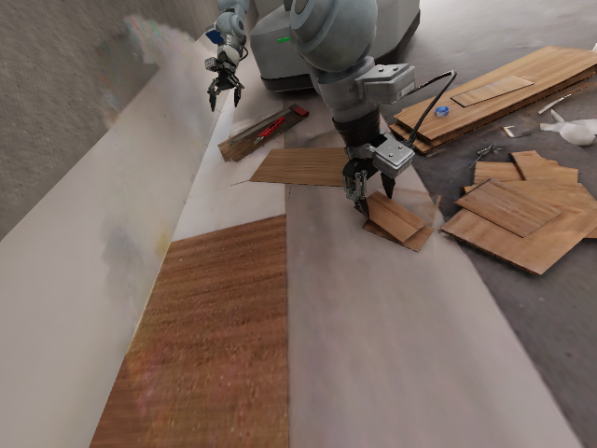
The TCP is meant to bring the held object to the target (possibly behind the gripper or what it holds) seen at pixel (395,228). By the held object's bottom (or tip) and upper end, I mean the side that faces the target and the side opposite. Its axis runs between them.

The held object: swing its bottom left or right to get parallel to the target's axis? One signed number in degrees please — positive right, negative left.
9.3
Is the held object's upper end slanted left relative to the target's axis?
no
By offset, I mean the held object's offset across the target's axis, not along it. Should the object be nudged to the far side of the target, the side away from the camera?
No
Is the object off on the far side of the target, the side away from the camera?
Yes
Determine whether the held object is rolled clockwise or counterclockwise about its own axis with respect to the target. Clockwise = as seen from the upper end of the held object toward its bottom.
clockwise
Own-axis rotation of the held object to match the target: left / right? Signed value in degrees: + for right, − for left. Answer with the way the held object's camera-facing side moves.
9.1
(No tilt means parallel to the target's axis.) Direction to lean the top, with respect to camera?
Away from the camera.
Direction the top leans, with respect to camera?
Toward the camera.
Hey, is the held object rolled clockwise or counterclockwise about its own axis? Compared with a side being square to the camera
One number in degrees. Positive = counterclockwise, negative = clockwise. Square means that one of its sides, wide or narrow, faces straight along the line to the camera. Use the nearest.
-26.6
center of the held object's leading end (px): (388,215)
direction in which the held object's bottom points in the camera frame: [0.16, 0.52, 0.84]
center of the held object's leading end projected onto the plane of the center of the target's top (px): (389,221)
